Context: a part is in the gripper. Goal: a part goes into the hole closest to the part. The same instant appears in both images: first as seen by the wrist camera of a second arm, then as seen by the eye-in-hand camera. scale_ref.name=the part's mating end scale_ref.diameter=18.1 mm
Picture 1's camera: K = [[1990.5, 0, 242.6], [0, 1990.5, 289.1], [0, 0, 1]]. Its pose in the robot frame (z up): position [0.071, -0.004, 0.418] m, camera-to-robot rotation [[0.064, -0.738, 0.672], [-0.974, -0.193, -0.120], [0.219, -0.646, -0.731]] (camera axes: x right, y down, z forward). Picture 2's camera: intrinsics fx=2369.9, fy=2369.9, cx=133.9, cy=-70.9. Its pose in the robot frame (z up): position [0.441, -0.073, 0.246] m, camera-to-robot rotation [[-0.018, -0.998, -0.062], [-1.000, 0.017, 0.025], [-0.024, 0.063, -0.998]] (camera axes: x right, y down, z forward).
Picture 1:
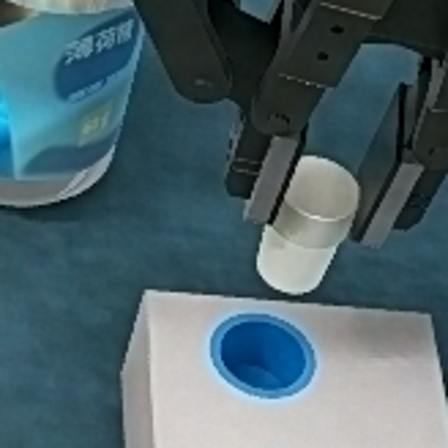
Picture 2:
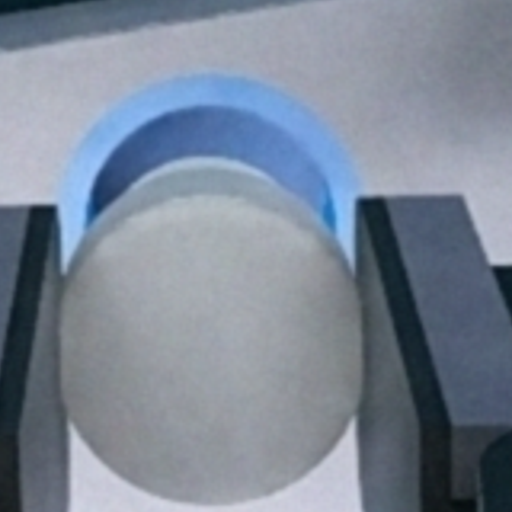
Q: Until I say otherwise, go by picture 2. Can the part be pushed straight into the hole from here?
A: No. Move the part 3.3 mm toward the bottom of the picture. Then push it straight in.
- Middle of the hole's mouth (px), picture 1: [262, 355]
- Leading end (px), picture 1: [288, 269]
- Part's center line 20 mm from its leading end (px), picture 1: [308, 215]
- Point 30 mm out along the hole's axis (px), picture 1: [290, 278]
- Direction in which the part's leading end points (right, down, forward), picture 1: [-0.22, 0.65, 0.73]
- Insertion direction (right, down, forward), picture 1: [-0.22, 0.65, 0.73]
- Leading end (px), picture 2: [205, 261]
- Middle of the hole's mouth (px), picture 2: [210, 230]
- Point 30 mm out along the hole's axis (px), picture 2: [213, 304]
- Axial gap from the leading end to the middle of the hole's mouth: 29.6 mm
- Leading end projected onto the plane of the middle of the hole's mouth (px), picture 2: [203, 194]
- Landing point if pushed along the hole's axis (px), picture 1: [261, 345]
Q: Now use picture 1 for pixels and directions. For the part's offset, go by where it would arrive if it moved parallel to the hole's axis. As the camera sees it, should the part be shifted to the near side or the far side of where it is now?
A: the near side
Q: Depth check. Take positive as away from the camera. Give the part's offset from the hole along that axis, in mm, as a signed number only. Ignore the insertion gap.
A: +3.1
